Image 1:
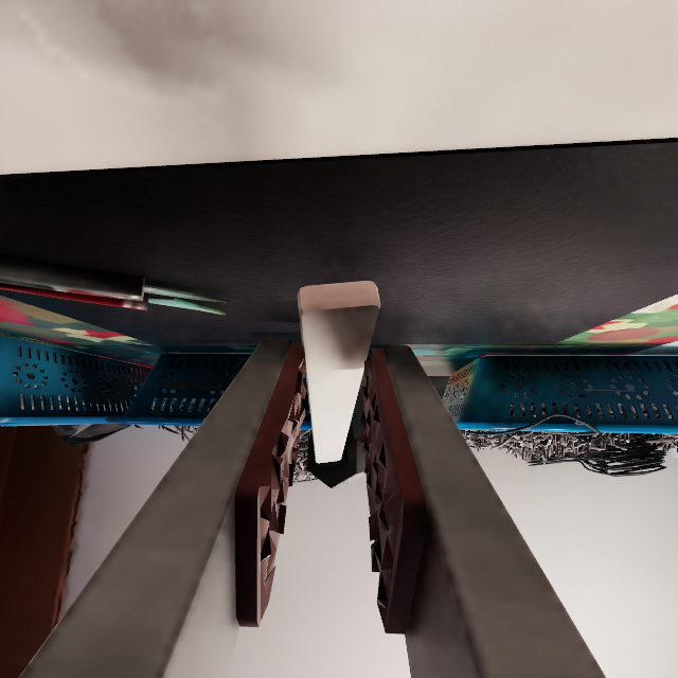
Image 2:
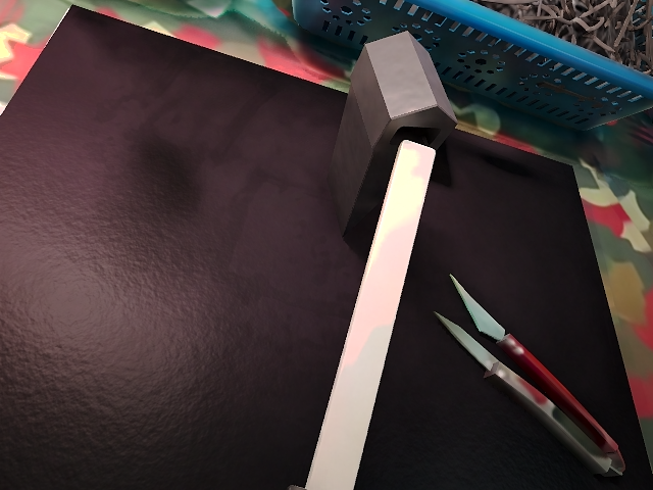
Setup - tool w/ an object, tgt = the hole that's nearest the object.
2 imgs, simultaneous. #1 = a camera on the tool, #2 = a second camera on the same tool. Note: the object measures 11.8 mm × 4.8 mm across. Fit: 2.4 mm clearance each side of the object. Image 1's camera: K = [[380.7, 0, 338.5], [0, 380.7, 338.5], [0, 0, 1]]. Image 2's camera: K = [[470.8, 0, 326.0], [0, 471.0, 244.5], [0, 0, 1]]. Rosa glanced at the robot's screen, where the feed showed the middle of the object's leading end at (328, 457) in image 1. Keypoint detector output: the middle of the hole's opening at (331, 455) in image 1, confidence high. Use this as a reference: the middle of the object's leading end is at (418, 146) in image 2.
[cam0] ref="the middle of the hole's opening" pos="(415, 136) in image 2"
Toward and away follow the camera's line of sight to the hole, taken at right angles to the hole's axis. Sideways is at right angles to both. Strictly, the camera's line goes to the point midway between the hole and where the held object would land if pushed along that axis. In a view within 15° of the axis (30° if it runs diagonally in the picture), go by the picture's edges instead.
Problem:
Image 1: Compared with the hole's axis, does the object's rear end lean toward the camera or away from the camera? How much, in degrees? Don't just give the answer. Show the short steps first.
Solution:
Leading end at (328, 457)
50 mm back along its center line: (329, 432)
If it were straight, that would be at (265, 468)
The difference has a component of 59.2 px toward the camera
At about 2.58 px/mm, that's 59.2 / 2.58 = 22.9 mm
Its rear end leans asin(22.9 / 50) = 27° that way, so its leading end points away from the camera
Answer: toward, 27 deg
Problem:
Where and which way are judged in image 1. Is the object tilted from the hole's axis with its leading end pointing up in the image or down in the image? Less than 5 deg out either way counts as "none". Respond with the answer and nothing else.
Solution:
down
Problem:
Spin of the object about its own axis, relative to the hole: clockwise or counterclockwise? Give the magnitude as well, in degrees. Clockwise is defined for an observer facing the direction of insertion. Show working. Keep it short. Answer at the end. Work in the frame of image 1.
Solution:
Across its leading end, its midline runs from (315, 458) to (340, 455)
Matched to the hole, that would run from (315, 456) to (340, 457)
So it's rolled about 11° counterclockwise
Answer: counterclockwise, 11 deg
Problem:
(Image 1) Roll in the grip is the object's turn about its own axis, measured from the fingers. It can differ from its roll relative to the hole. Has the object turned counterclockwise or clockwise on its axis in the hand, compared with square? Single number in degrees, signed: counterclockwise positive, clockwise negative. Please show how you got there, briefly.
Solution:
Across its leading end, its midline runs from (315, 458) to (340, 455)
Square in the fingers, that would run from (315, 456) to (340, 457)
So it's rolled about 10° counterclockwise
Answer: 10
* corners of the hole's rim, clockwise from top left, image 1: (315, 444), (347, 446), (347, 467), (315, 465)
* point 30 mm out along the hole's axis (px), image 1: (299, 461)
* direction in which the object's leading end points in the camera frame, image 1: [-0.04, 0.45, 0.89]
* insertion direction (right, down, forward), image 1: [0.40, 0.20, 0.90]
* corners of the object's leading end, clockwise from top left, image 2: (403, 137), (437, 148), (432, 155), (399, 144)
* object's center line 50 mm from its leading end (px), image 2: (381, 289)
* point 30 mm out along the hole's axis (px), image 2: (443, 214)
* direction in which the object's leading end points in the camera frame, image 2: [0.28, -0.91, 0.31]
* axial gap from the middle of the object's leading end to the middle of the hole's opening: 4.3 mm
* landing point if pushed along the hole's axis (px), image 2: (414, 136)
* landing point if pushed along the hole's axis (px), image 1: (332, 456)
